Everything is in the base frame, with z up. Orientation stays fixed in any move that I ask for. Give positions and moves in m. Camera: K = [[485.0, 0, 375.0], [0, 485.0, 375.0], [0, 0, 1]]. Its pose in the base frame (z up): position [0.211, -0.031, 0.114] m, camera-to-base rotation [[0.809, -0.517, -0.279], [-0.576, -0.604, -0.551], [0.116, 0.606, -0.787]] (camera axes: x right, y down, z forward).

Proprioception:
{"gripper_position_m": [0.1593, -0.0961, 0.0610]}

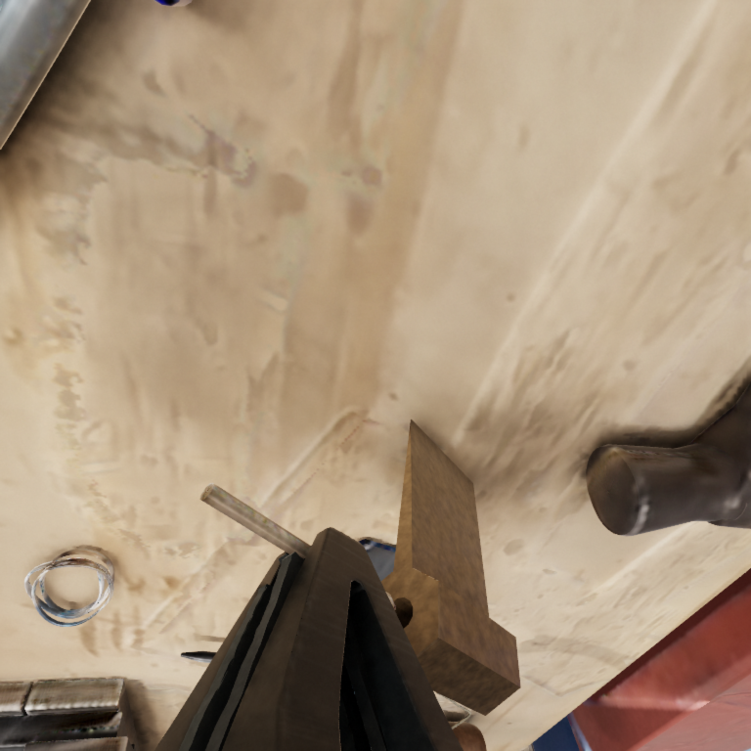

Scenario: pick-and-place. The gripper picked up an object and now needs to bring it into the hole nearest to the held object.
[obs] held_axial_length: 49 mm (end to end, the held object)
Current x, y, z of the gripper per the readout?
[0.1593, -0.0961, 0.0610]
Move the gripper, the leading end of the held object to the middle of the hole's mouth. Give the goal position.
[0.1526, -0.1102, 0.0547]
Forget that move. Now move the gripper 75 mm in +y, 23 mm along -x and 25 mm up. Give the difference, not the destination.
[-0.0230, 0.0750, 0.0250]
